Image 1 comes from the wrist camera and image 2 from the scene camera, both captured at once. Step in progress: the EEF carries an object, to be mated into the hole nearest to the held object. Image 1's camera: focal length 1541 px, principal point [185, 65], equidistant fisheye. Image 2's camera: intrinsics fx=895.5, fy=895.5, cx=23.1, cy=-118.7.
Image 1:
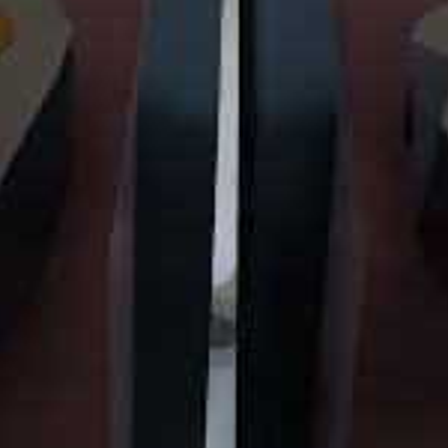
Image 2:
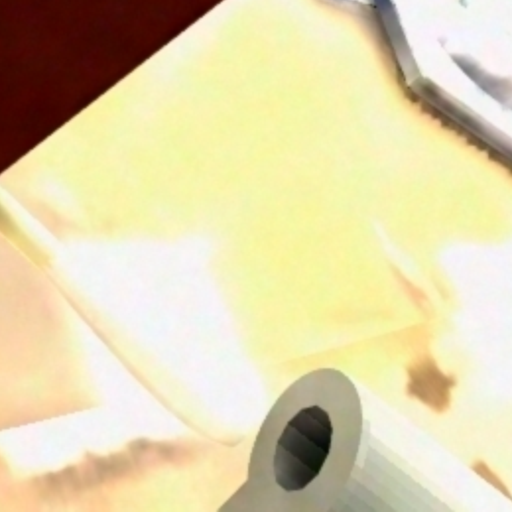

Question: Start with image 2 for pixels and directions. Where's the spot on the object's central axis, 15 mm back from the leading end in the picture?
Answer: [115, 317]
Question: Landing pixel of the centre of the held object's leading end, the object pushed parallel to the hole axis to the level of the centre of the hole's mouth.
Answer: [276, 461]
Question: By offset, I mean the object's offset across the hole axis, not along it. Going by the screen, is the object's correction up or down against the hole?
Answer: The correction is up on the screen.
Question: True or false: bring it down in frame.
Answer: False
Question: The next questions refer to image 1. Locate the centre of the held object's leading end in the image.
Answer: [213, 282]
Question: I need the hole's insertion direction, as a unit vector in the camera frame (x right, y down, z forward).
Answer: [-0.16, 0.91, 0.38]
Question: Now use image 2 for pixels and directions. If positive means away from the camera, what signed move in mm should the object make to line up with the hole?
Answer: -2.1 mm
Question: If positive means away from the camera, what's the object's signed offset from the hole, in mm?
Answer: +2.1 mm
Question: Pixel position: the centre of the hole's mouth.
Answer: [302, 447]
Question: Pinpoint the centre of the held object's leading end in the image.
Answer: [241, 435]
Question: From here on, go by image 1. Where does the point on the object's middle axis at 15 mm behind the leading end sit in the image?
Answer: [219, 153]
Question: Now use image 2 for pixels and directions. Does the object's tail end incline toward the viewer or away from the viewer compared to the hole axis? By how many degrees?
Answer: 15 degrees toward
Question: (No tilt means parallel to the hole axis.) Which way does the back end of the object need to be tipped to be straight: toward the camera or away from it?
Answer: The back end needs to be tipped away from the camera.
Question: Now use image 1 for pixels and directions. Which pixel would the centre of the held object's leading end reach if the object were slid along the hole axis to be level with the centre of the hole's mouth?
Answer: [207, 312]
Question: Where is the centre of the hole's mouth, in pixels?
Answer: [206, 329]
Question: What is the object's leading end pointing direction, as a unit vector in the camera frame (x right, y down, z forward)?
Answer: [-0.02, 0.81, 0.59]
